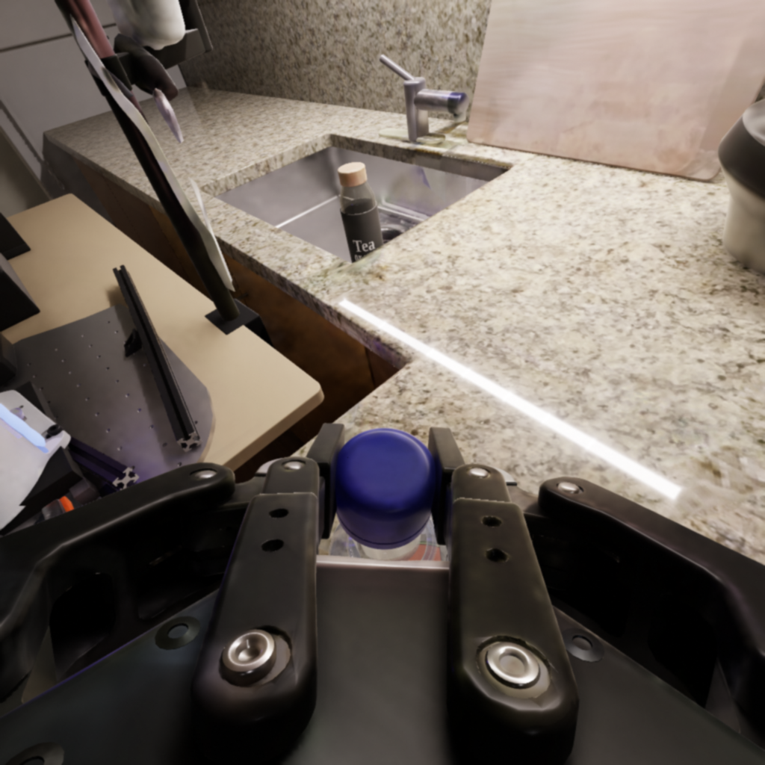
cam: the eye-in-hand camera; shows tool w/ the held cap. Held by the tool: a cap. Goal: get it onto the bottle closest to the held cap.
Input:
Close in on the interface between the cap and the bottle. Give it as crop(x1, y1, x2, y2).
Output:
crop(280, 430, 450, 600)
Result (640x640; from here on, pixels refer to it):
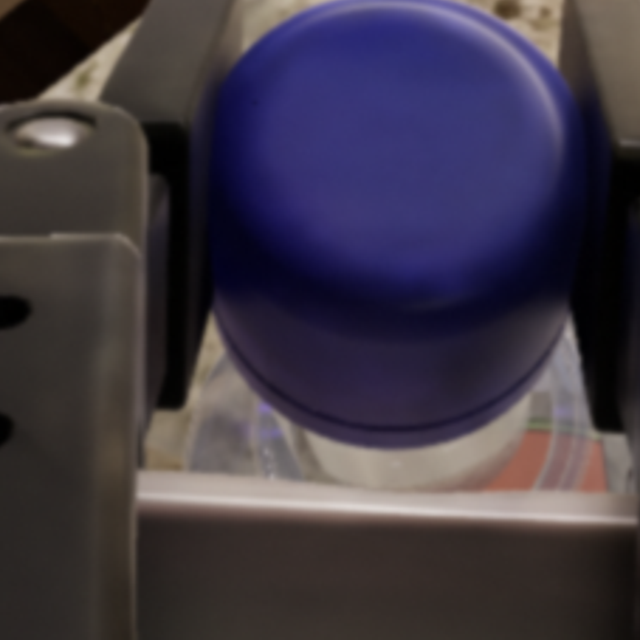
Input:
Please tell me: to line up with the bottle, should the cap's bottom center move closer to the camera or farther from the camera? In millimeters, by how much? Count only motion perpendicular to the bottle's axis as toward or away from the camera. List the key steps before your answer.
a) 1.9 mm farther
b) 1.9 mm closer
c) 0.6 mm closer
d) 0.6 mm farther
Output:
Bottom at (390, 270), bottle at (392, 320)
Gap along the axis ≈ 5.0 mm
Pushed straight on, it lands at (398, 297)
Its miss has a component of 19.8 px farther from the camera
Scale that way ≈ 10.51 px/mm
Offset = 19.8 / 10.51 = 1.9 mm
Final answer: b
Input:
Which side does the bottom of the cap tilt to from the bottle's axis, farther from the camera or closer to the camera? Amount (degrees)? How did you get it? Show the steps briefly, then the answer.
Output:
Bottom at (390, 270)
20 mm back along its center line: (396, 147)
If it were straight, that would be at (352, 145)
The difference has a component of 12.6 px closer to the camera
At about 11.1 px/mm, that's 12.6 / 11.1 = 1.1 mm
Its upper end leans asin(1.1 / 20) = 3° that way, so its bottom points farther from the camera
Final answer: Farther, 3°
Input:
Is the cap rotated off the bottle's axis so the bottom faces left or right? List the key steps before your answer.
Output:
Bottom at (390, 270)
20 mm back along its center line: (396, 147)
If it were straight, that would be at (352, 145)
The difference has a component of 41.2 px right
At about 13.02 px/mm, that's 41.2 / 13.02 = 3.2 mm
Its upper end leans asin(3.2 / 20) = 9° that way, so its bottom points left
Final answer: Left
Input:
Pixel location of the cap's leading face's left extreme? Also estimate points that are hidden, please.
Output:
(212, 316)
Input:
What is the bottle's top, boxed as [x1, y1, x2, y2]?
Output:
[252, 192, 535, 464]
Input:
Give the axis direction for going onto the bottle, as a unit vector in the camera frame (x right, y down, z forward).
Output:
[0.15, 0.68, 0.71]
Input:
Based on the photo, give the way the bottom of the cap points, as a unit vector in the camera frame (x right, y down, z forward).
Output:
[-0.02, 0.68, 0.73]
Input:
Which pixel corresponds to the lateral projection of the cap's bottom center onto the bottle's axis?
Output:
(383, 293)
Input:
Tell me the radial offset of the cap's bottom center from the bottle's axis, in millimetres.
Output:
2.2 mm
